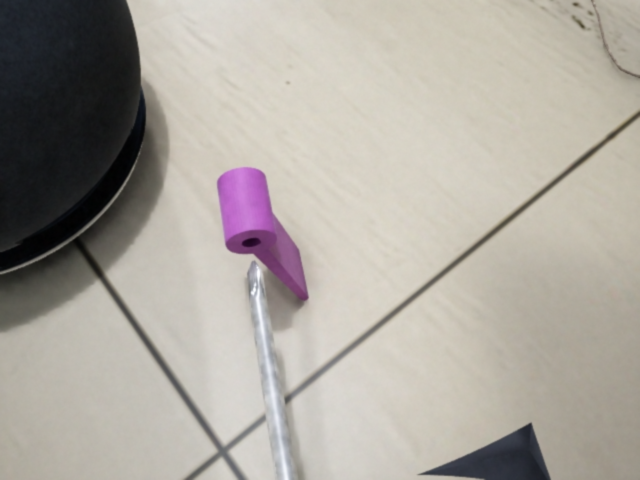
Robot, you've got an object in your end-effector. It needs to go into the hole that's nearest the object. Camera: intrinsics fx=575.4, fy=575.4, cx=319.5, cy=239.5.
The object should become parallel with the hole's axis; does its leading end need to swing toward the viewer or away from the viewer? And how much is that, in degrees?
12 degrees toward
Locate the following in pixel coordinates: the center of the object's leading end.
[253, 261]
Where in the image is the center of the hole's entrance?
[251, 242]
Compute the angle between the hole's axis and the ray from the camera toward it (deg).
62
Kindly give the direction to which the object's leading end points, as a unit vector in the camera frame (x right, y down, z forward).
[-0.19, -0.76, 0.62]
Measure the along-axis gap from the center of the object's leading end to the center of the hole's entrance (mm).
7.0
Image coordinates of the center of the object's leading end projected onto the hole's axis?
[254, 261]
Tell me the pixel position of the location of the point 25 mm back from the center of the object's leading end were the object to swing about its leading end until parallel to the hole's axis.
[265, 334]
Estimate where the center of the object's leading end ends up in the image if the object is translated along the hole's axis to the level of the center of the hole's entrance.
[250, 242]
